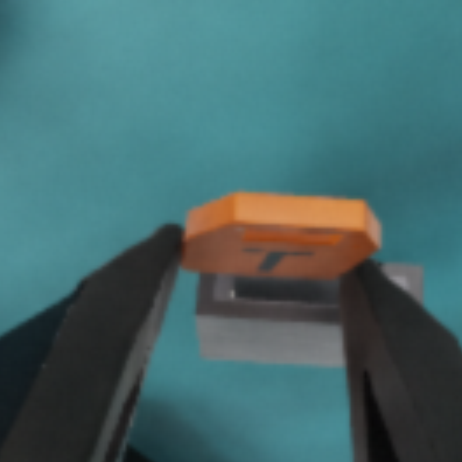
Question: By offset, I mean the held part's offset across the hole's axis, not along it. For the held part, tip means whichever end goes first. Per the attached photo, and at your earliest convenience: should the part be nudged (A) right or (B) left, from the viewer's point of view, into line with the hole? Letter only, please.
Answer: A
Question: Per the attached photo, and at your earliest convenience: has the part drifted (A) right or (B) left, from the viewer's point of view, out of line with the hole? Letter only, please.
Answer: B
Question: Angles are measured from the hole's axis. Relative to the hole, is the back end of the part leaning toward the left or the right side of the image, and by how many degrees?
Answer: Toward the right side, 6 degrees
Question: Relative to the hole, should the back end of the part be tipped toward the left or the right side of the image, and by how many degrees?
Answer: Toward the left side, 6 degrees
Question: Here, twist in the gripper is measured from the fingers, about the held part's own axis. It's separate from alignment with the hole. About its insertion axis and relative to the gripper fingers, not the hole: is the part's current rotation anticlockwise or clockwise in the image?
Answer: anticlockwise
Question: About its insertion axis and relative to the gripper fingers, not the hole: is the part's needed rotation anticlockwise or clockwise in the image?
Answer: clockwise
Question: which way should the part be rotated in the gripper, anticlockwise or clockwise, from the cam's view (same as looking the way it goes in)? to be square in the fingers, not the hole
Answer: clockwise
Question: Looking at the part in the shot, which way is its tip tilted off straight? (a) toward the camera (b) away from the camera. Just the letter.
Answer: b
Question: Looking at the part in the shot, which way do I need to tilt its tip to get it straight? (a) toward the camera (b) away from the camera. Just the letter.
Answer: a
